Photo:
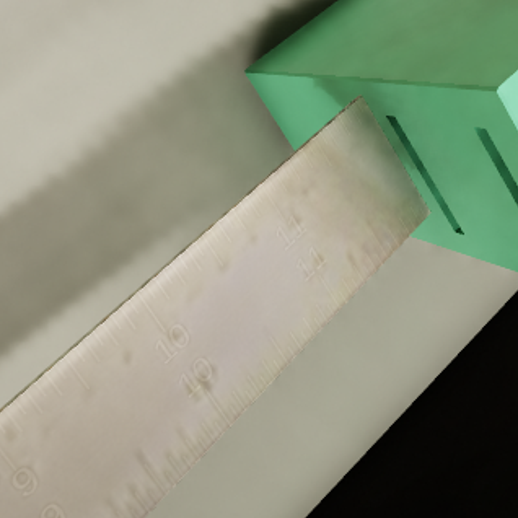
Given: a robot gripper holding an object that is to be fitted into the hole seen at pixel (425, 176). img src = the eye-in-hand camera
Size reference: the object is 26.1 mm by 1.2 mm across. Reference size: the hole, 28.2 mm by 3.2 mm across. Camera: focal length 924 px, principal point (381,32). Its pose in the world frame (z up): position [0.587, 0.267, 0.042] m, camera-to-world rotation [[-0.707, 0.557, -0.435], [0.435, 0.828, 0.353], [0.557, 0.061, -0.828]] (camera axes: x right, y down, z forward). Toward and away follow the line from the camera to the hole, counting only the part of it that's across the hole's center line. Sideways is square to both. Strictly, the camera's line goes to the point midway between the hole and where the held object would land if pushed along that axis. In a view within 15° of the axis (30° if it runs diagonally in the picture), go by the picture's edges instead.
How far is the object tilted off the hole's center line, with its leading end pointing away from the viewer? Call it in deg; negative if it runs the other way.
10
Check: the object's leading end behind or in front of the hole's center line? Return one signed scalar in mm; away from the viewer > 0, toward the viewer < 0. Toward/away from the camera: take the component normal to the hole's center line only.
-6.8
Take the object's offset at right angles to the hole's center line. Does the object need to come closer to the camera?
No.
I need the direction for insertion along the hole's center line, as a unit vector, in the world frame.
[-1.00, 0.00, 0.00]
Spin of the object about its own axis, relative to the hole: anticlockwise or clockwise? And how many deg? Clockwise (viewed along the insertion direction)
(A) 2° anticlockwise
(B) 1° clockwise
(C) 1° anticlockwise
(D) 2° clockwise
A
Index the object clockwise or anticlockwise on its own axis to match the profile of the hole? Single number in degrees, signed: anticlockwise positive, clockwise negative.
-2
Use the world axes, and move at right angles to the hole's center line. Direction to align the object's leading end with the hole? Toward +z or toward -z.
-z
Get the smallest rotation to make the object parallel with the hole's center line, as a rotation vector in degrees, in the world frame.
[0, 10, 3]
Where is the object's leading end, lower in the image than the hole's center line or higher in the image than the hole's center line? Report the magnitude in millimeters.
Higher, 6.6 mm
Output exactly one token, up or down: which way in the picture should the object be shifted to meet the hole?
down
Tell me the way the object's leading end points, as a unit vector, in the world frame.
[-0.99, 0.05, -0.17]
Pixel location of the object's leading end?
(395,154)
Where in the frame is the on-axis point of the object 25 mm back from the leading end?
(302,245)
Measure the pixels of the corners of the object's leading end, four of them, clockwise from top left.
(358,95), (362,94), (431,212), (427,212)
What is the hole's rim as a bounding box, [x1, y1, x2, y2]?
[385, 115, 465, 235]
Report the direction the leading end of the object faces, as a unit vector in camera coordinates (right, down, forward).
[0.63, -0.52, 0.58]
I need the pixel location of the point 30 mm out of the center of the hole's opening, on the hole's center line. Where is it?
(307,284)
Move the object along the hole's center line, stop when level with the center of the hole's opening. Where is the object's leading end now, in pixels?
(412,139)
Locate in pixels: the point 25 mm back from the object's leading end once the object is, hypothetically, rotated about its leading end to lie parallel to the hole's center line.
(291,246)
